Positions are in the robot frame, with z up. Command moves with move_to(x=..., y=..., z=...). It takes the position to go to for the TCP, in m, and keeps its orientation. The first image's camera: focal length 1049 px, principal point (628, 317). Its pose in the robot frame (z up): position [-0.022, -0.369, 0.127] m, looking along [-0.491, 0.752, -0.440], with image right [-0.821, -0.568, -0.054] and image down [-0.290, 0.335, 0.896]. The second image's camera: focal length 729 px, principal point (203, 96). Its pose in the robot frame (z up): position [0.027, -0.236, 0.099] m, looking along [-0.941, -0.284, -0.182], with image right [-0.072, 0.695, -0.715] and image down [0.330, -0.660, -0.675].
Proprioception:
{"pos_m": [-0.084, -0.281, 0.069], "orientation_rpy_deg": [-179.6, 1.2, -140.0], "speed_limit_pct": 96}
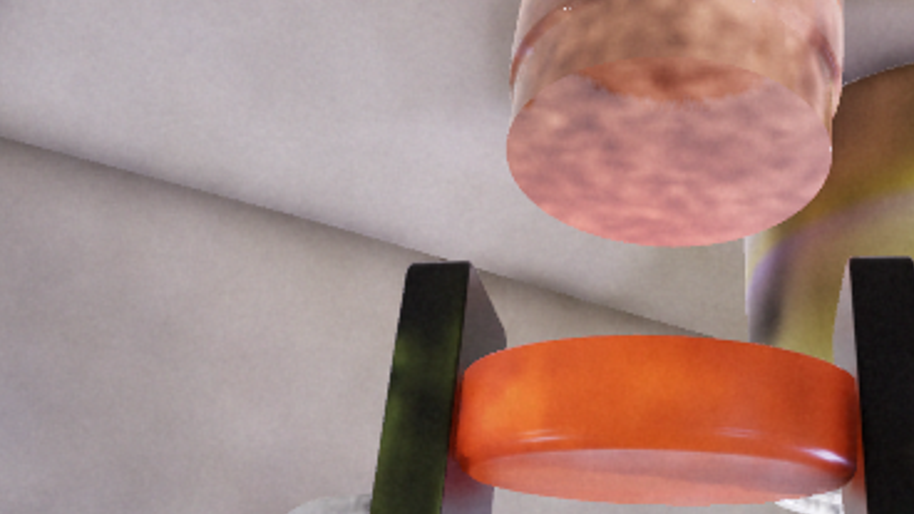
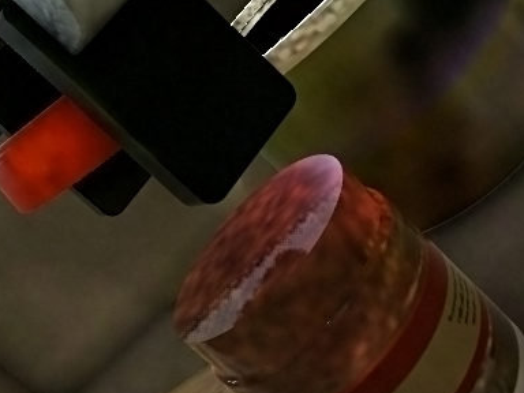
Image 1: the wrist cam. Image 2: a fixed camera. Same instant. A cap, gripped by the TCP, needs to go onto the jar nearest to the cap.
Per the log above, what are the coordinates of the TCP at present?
[-0.084, -0.281, 0.069]
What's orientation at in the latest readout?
[-179.6, 1.2, -140.0]
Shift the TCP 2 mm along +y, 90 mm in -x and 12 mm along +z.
move_to(x=-0.174, y=-0.279, z=0.081)
